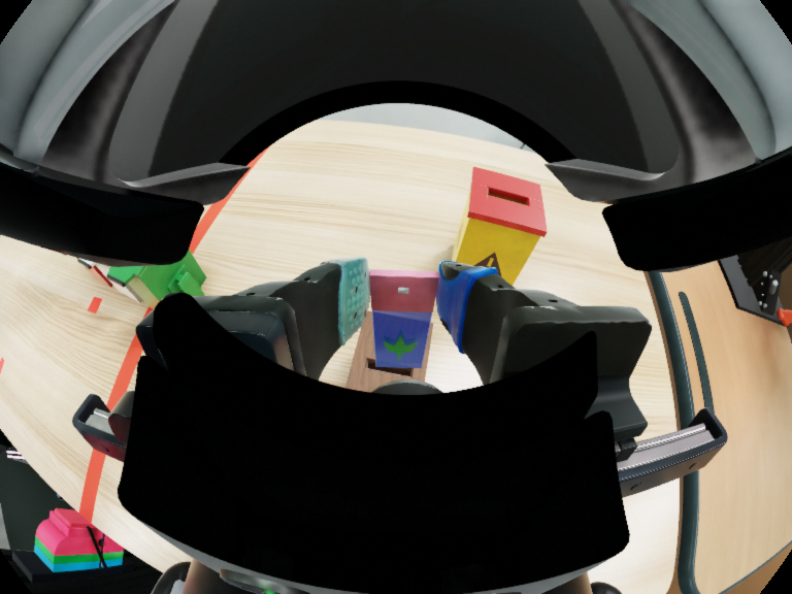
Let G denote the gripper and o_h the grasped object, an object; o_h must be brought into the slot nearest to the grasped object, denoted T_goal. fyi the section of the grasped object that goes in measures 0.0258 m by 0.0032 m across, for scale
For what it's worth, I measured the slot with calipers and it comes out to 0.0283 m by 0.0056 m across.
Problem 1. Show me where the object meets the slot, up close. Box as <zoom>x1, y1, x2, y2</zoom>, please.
<zoom>300, 250, 460, 410</zoom>
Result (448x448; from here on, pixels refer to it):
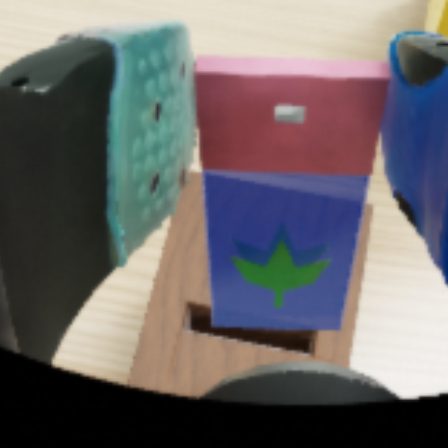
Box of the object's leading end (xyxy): [212, 313, 341, 331]
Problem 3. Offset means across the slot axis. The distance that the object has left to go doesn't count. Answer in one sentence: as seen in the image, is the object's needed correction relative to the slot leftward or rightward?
Its needed correction is leftward.
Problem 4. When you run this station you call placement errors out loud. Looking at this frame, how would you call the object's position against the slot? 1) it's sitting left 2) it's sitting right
2
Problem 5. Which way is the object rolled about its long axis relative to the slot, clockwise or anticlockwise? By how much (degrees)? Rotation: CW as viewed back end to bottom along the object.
9 degrees anticlockwise
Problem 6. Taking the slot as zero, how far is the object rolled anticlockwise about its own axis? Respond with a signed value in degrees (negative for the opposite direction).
9
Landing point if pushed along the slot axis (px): [272, 347]
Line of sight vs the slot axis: 20 degrees
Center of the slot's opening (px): [249, 329]
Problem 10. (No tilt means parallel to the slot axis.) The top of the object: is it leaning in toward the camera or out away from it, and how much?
Out away from the camera, 6 degrees
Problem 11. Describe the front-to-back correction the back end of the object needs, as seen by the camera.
Leaning toward the camera
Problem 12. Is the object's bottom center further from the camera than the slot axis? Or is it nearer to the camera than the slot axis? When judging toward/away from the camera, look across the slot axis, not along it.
Nearer
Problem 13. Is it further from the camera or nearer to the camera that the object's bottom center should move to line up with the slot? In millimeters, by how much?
3.4 mm further
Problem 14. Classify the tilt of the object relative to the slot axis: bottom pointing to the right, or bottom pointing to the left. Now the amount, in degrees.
3 degrees right
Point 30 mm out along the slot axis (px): [255, 275]
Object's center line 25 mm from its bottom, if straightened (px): [286, 273]
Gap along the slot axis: 15.8 mm
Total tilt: 7 degrees
